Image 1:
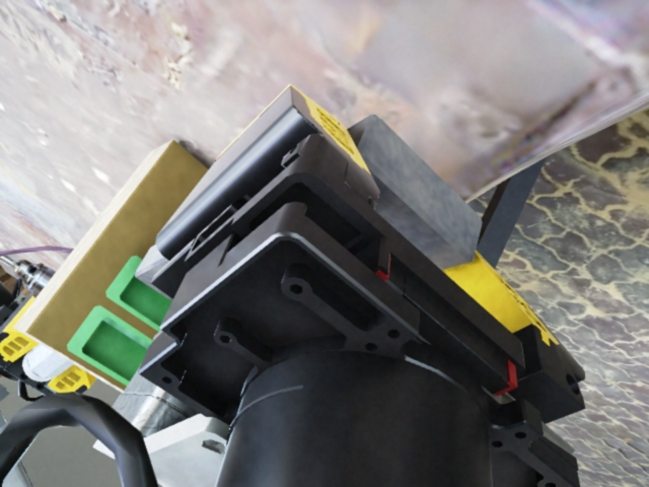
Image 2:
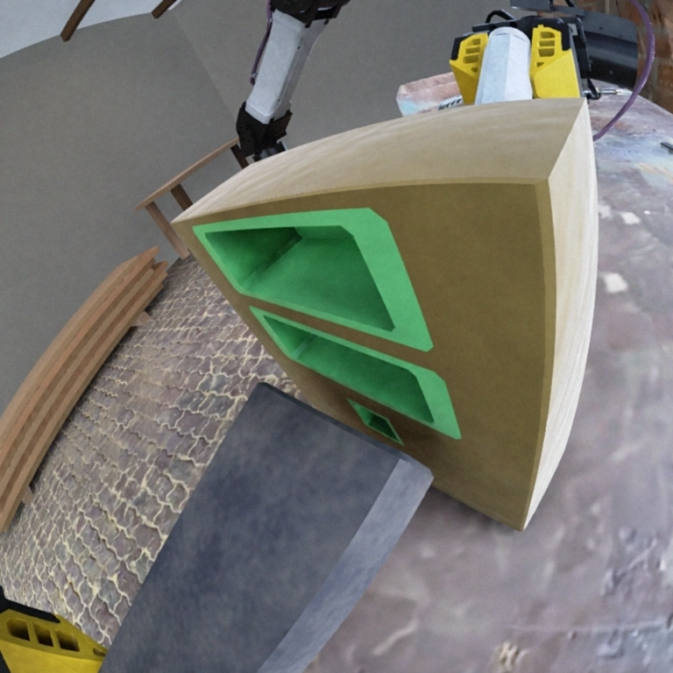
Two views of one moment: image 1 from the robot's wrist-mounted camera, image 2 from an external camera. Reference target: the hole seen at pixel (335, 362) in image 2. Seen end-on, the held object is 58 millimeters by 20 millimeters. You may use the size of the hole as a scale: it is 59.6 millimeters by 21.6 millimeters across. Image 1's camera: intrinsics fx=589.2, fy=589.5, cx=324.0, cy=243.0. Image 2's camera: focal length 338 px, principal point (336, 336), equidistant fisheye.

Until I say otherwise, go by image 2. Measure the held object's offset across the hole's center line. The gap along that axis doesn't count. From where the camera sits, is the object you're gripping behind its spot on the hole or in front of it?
Behind

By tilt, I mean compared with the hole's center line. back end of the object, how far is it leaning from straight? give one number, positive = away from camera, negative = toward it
+6°

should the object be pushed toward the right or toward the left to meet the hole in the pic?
toward the left

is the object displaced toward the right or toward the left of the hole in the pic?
toward the right

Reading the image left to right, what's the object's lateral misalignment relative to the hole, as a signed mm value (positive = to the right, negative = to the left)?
+10.8 mm

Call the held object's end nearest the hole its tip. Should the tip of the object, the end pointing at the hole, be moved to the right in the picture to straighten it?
Yes
